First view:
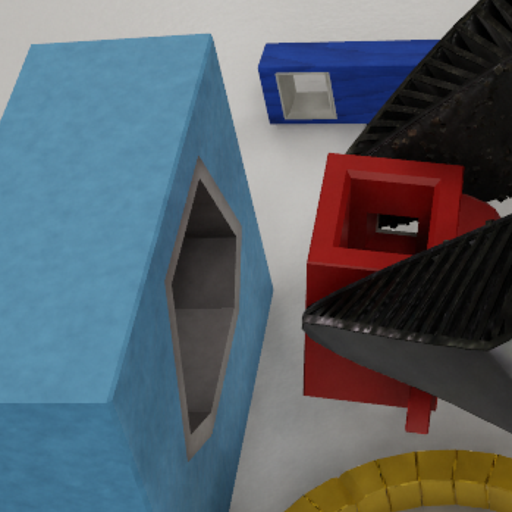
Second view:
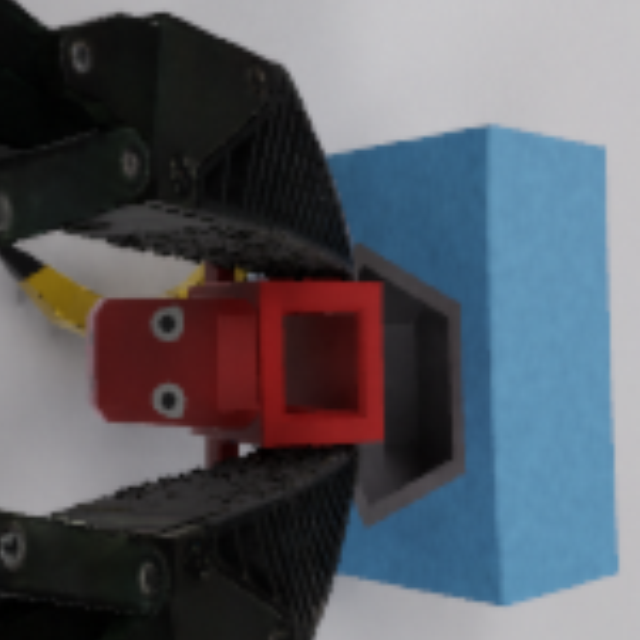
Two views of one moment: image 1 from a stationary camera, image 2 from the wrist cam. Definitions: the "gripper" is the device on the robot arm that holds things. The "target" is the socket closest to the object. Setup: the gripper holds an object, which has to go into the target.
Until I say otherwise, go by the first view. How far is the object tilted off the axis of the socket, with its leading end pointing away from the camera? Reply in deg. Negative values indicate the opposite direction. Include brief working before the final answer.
If it were straight, the object would be seen about 79° from end-on
It's seen about 86° from end-on
Its back end leans 86 - 79 = 7° away from the camera, so its leading end points towards the camera
Final answer: -7
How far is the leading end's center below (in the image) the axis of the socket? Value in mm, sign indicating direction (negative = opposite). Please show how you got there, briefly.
Leading end at [315, 275], socket at [205, 296]
Gap along the axis ≈ 23.7 mm
Pushed straight in, it lands at [187, 278]
Its miss has a component of 18.7 px up in the image
Scale that way ≈ 5.4 px/mm
Offset = 18.7 / 5.4 = 3.5 mm
Final answer: -3.5
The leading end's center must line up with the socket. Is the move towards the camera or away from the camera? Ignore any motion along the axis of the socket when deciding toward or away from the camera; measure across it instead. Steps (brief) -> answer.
The first view: leading end at [315, 275], socket at [205, 296]
The second view: leading end at [337, 360], socket at [393, 386]
Let g be the gap along the axis, d the offset away from the first view's camera, and s the offset downward in the first view
s ≈ -3.5 mm
In the first view it looks 19.7 mm out along the axis: 0.96 g + 0.26 d = 19.7
In the second view it looks -5.4 mm across the axis (down is positive): 0.67 d - 0.74 s = -5.4
Solving: g = 23.8 mm, d = -11.9 mm
Final answer: Away
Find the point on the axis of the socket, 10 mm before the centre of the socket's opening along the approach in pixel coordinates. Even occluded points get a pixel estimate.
[256, 295]
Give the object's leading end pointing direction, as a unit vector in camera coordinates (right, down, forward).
[-0.99, -0.11, 0.13]
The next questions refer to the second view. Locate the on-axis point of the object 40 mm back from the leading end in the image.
[138, 361]
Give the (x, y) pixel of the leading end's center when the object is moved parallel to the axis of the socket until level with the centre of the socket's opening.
[427, 358]
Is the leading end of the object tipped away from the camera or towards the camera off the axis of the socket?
Towards
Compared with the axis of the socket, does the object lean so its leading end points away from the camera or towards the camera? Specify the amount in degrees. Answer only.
Towards, 10°
